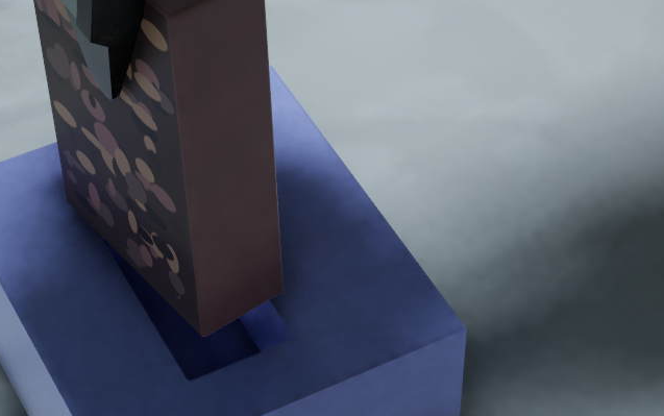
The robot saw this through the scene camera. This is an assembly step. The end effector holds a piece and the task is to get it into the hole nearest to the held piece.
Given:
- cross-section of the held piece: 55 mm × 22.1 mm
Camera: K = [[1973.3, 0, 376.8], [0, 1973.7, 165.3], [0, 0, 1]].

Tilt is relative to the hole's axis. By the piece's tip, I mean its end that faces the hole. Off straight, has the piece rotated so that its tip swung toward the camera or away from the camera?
Toward the camera

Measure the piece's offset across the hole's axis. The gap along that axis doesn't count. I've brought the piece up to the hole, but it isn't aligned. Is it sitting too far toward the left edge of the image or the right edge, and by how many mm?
The left edge, 2.2 mm

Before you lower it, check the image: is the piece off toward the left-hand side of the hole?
Yes

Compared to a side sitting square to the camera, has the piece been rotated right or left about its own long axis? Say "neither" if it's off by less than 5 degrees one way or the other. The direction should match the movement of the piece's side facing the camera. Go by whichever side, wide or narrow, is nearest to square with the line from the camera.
right

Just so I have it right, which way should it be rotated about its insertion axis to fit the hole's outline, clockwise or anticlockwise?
Clockwise

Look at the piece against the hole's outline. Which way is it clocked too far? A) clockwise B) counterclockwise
B

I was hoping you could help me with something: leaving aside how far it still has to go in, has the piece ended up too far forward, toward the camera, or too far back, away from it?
back

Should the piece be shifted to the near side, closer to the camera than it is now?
Yes

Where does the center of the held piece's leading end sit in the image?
(172, 246)

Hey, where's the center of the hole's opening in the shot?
(184, 269)

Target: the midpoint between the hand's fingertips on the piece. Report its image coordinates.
(153, 70)

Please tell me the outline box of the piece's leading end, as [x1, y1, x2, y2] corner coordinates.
[65, 160, 285, 340]

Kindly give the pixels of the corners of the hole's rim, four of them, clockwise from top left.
(81, 204), (181, 167), (294, 338), (188, 381)

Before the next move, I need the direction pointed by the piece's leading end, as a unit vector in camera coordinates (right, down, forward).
[0.01, 0.73, 0.69]

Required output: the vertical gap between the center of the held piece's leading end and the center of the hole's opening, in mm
3.6 mm

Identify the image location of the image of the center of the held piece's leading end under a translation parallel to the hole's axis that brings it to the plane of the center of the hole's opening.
(173, 256)

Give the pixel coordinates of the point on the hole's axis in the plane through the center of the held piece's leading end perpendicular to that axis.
(184, 258)

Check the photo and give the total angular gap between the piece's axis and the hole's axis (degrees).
3 degrees
